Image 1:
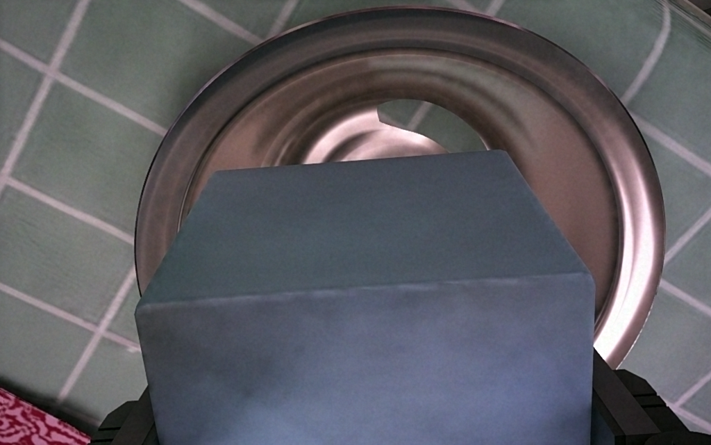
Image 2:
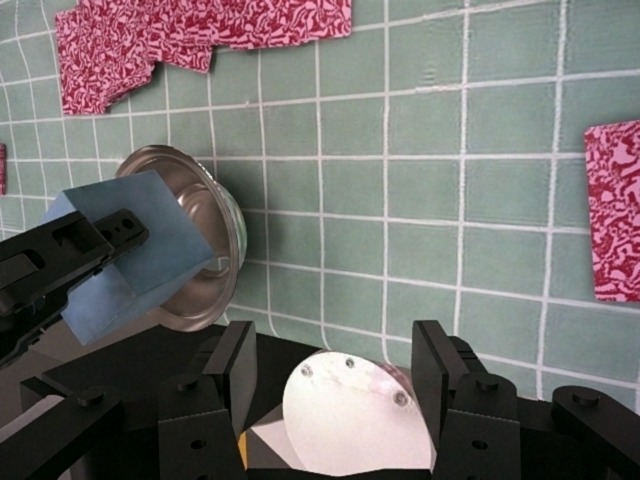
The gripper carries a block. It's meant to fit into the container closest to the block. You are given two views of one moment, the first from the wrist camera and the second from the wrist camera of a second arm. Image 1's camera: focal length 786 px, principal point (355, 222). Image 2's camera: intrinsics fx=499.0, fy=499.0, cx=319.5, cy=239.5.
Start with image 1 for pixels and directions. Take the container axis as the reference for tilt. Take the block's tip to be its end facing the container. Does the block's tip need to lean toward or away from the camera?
It needs to lean toward the camera.
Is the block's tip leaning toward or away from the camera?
It's leaning away from the camera.
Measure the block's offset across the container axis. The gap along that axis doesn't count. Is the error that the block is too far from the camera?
No
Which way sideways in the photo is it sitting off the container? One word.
left
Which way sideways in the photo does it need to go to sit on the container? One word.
right
